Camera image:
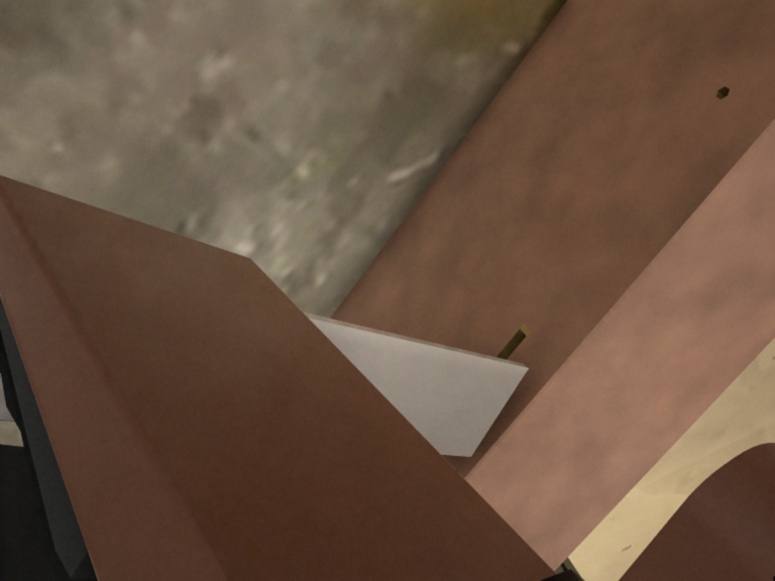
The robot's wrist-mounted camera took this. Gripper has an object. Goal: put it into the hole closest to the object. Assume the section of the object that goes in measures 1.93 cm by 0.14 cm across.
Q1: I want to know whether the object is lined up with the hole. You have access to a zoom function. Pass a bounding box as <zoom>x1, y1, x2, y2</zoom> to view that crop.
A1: <zoom>240, 90, 700, 550</zoom>
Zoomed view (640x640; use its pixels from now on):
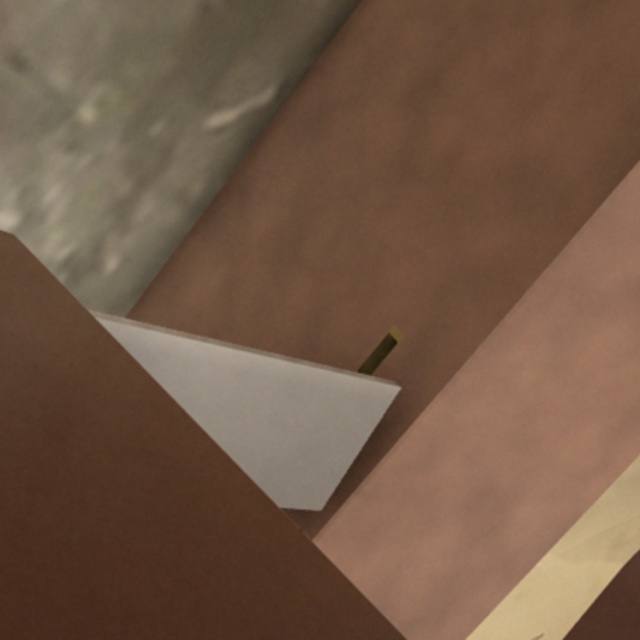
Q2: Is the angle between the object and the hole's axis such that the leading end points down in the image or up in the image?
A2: up
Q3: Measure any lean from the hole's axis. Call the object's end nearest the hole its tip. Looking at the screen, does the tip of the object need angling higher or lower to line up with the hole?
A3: Lower
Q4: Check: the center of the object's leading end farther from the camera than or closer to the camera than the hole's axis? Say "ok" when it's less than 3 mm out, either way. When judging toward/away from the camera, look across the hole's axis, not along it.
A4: closer
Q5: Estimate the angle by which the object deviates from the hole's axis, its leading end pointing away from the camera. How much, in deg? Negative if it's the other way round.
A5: 12
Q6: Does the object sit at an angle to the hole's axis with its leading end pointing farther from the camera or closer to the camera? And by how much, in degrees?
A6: farther, 12°
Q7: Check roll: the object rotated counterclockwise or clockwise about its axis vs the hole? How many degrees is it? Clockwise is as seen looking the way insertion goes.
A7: counterclockwise, 6°
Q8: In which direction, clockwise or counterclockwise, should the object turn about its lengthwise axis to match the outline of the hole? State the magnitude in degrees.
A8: clockwise, 6°
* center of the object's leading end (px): [358, 447]
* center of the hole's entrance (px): [345, 394]
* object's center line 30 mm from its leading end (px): [194, 416]
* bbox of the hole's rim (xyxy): [295, 331, 398, 456]
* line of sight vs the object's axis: 34°
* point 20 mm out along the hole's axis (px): [237, 344]
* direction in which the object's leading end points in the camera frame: [0.65, 0.21, 0.73]
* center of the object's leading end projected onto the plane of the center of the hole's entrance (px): [396, 463]
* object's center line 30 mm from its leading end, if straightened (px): [170, 366]
